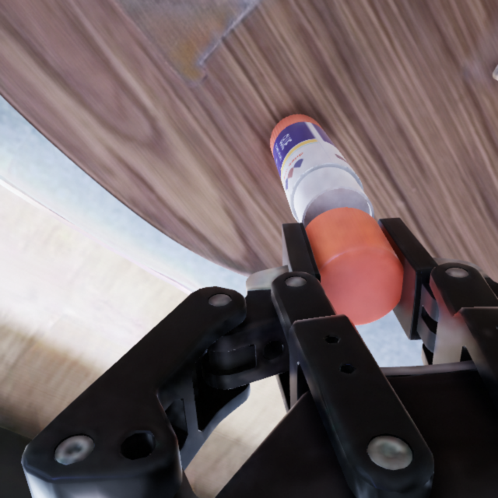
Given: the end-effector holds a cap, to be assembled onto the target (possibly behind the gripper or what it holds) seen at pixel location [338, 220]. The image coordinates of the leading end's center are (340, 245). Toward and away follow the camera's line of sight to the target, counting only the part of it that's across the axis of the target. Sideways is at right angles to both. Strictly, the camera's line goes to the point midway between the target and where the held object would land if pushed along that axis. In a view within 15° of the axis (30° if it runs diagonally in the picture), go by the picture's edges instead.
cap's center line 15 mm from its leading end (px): (351, 269)
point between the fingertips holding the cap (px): (339, 248)
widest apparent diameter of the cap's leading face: 85 px
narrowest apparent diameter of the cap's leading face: 72 px
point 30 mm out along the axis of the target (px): (360, 264)
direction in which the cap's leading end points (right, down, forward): [-0.06, -0.48, 0.87]
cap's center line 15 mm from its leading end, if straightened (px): (351, 267)
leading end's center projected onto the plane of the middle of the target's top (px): (336, 237)
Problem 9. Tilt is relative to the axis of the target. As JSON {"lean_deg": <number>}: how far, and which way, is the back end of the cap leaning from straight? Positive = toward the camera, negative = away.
{"lean_deg": -2}
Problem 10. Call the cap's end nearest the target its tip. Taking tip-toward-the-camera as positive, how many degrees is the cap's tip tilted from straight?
2 degrees
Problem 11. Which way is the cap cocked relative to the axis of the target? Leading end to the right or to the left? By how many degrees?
1° right
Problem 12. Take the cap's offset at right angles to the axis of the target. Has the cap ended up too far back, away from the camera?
Yes
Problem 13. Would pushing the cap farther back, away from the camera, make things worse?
Yes
